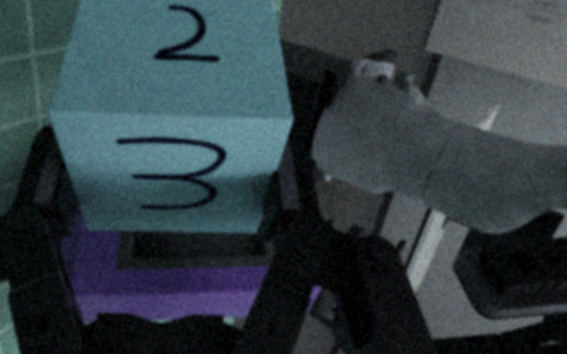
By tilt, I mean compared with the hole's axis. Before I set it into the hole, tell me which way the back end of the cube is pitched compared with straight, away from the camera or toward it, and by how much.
Toward the camera by 2°
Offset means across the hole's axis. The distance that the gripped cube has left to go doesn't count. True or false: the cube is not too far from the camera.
True
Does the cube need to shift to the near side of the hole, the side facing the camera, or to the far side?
far
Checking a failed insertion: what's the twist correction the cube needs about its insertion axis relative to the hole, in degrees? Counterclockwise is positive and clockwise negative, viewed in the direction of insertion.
2°
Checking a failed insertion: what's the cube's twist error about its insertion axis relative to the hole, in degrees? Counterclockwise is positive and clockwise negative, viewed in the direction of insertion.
-2°
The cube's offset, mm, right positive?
-9.7 mm
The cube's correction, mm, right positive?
9.7 mm
